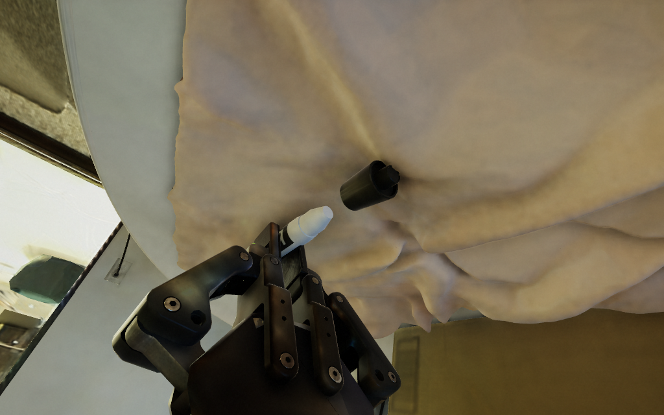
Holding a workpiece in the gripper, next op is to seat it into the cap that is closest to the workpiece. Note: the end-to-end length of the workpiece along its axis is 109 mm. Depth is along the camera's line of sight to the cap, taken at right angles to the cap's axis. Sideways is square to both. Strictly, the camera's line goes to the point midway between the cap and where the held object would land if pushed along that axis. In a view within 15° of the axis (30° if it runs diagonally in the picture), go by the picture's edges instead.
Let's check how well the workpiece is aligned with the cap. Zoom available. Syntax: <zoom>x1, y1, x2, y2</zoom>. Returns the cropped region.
<zoom>270, 160, 400, 290</zoom>
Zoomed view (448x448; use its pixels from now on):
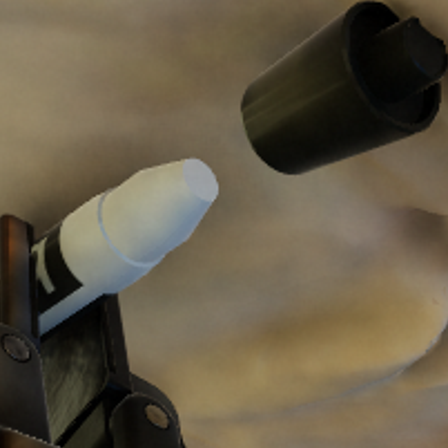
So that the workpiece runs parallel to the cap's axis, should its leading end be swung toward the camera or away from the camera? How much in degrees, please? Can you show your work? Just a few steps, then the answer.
Leading end at (200, 179)
30 mm back along its center line: (92, 254)
If it were straight, that would be at (102, 230)
The difference has a component of 22.5 px toward the camera
At about 4.33 px/mm, that's 22.5 / 4.33 = 5.2 mm
Its tail end leans asin(5.2 / 30) = 10° that way, so its leading end points away from the camera
So: toward, 10°
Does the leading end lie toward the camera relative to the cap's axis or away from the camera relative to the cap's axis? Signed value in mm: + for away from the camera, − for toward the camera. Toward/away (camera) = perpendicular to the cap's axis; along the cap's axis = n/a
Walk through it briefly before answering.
Leading end at (200, 179), cap at (279, 126)
Gap along the axis ≈ 23.2 mm
Pushed straight in, it lands at (294, 130)
Its miss has a component of 11.2 px away from the camera
Scale that way ≈ 4.35 px/mm
Offset = 11.2 / 4.35 = 2.6 mm
So: +2.6
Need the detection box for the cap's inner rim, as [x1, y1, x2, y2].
[242, 80, 315, 171]
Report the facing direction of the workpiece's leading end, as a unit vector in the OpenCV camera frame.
[0.67, -0.47, -0.57]
